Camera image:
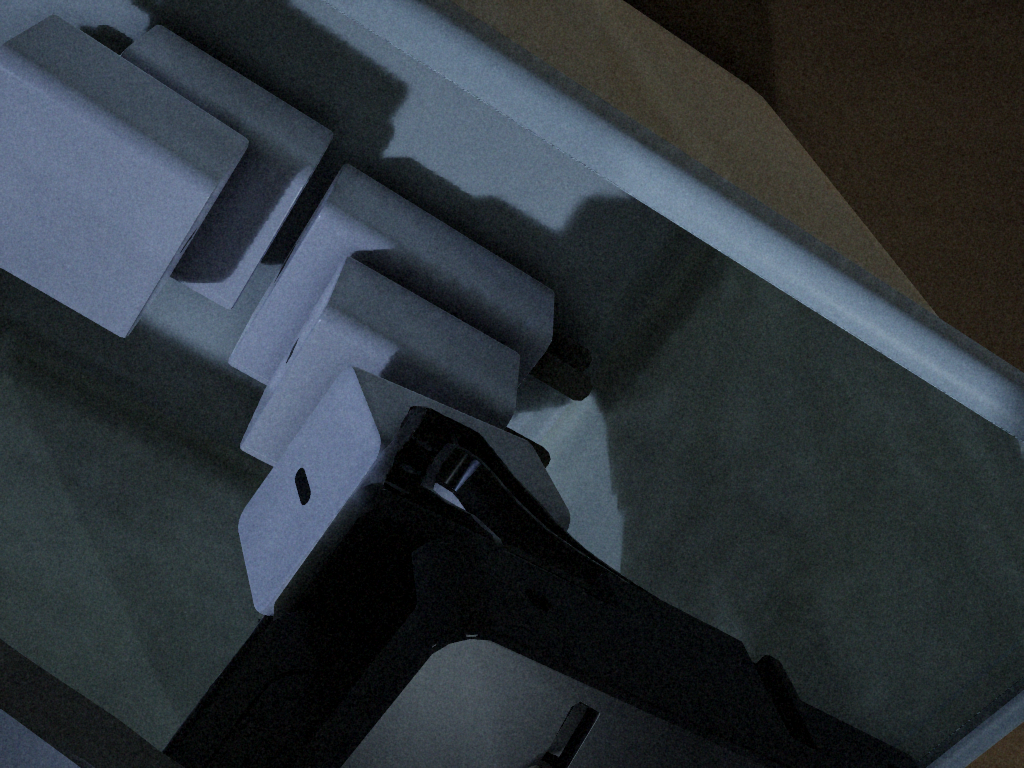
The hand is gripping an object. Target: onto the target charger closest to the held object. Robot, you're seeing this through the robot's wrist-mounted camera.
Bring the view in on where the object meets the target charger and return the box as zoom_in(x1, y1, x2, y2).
zoom_in(70, 180, 560, 670)
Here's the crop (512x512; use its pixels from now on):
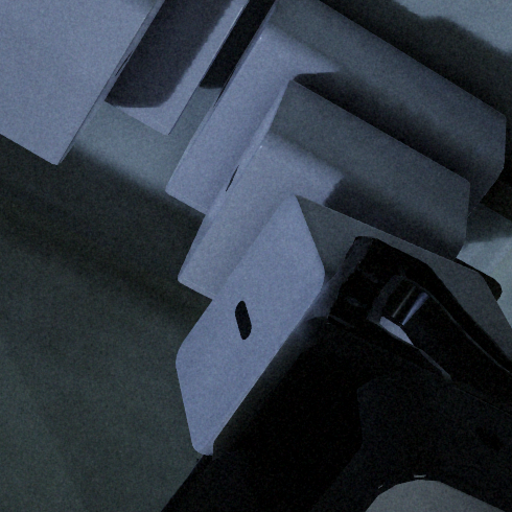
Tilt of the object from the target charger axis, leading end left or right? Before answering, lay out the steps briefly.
Leading end at [329, 309]
10 mm back along its center line: [343, 344]
If it were straight, that would be at [321, 343]
The difference has a component of 21.9 px right
At about 5.79 px/mm, that's 21.9 / 5.79 = 3.8 mm
Its back end leans asin(3.8 / 10) = 22° that way, so its leading end points left
So: Left
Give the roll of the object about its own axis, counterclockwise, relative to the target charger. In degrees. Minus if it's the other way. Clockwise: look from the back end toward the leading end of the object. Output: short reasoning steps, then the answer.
Across its leading end, its midline runs from [273, 383] to [388, 230]
Matched to the target charger, that would run from [281, 385] to [380, 227]
So it's rolled about 5° clockwise
So: -5
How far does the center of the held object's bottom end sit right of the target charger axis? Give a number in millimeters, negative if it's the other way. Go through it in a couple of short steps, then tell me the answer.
Leading end at [329, 309], target charger at [316, 267]
Gap along the axis ≈ 14.1 mm
Pushed straight on, it lands at [340, 265]
Its miss has a component of 22.3 px right
Scale that way ≈ 5.27 px/mm
Offset = 22.3 / 5.27 = 4.2 mm
So: 4.2
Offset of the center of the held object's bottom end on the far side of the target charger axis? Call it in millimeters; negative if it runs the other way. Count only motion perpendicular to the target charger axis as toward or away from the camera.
-1.6
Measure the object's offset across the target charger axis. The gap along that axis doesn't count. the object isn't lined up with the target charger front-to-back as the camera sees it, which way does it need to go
back, away from the camera
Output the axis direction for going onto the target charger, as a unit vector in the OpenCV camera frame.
[0.05, -0.52, 0.86]
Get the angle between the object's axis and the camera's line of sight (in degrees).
42°
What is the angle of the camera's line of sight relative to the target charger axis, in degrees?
35°
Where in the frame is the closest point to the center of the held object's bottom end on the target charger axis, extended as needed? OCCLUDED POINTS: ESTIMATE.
[304, 310]
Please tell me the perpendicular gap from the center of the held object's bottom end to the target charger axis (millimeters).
4.5 mm
